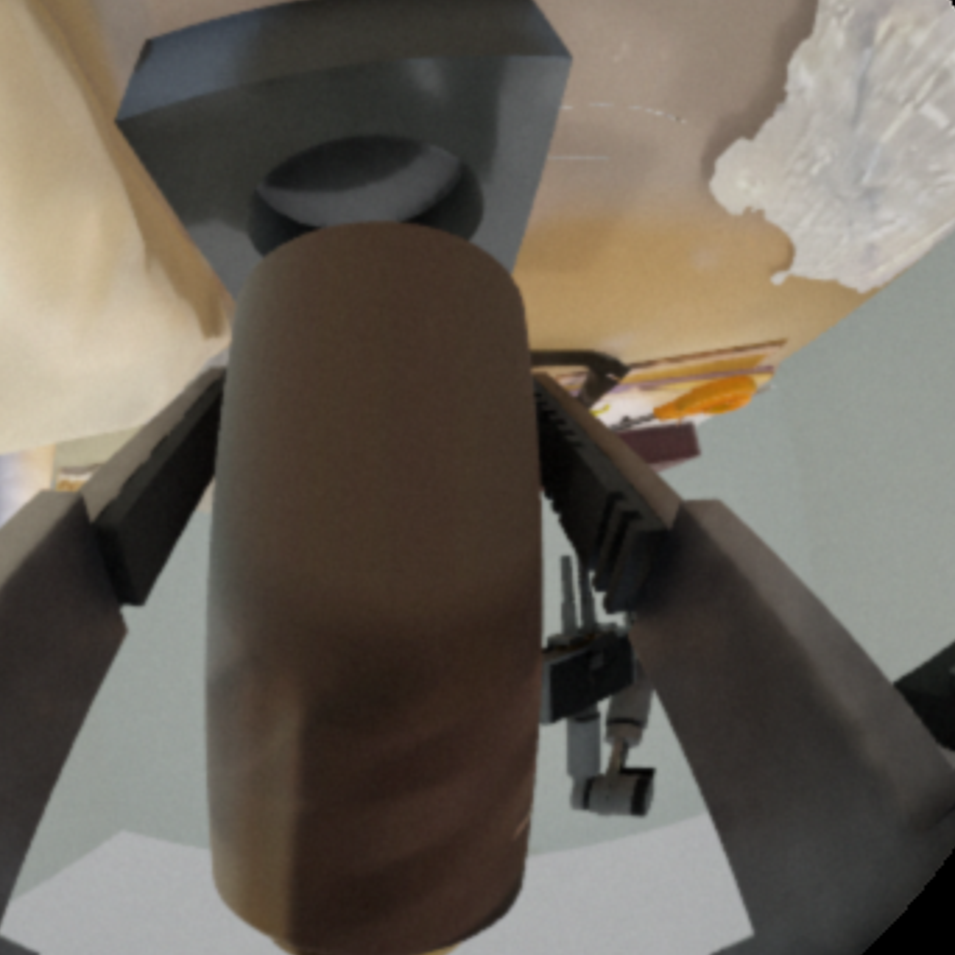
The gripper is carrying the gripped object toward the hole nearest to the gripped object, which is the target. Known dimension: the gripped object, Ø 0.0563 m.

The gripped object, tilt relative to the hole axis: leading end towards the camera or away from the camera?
Away
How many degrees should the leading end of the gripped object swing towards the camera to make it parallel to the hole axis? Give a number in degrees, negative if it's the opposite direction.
10
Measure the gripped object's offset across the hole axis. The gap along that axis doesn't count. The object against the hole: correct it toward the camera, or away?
away
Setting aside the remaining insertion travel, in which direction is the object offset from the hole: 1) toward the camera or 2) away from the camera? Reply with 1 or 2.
1
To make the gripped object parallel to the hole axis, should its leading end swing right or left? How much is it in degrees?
Left, 6 deg
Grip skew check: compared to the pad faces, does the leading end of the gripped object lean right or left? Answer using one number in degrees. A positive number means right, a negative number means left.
0
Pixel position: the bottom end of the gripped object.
(380, 323)
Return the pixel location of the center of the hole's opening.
(366, 222)
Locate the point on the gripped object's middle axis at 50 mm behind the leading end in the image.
(375, 585)
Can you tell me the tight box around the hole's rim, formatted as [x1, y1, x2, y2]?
[245, 135, 483, 284]
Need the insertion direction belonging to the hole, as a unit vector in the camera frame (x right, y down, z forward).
[-0.09, -0.96, 0.26]
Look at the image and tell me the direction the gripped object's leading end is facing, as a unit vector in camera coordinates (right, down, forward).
[0.02, -0.91, 0.41]
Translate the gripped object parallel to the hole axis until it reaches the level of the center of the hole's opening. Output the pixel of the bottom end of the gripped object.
(365, 199)
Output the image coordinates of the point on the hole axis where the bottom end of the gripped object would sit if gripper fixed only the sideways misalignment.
(379, 341)
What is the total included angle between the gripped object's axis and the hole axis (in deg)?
11 deg
